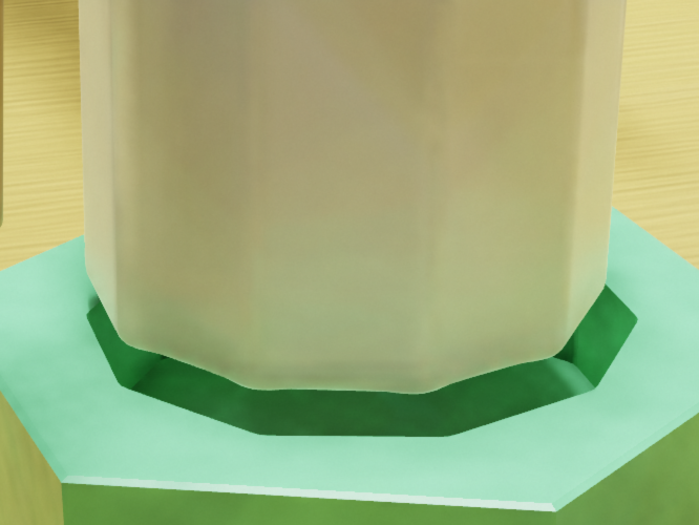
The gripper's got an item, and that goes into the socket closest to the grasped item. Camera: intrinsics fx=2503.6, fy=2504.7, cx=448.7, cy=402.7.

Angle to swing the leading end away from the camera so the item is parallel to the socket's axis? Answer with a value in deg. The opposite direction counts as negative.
0

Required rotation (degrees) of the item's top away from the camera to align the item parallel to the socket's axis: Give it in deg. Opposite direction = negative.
0

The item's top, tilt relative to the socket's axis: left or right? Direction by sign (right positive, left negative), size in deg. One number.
1

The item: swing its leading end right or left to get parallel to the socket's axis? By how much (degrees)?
Right, 1°

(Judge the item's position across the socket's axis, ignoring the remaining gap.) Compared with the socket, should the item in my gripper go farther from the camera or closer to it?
It should go closer to the camera.

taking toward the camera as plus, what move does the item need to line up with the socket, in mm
+5.8 mm
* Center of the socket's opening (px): (362, 316)
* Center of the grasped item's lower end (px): (346, 293)
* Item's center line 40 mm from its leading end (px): (349, 56)
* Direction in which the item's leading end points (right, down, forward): [-0.03, 0.90, 0.44]
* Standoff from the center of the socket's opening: 1.6 mm
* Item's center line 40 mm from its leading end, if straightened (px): (344, 57)
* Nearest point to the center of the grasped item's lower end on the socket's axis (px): (362, 307)
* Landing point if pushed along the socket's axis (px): (346, 302)
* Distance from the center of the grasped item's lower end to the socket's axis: 6.4 mm
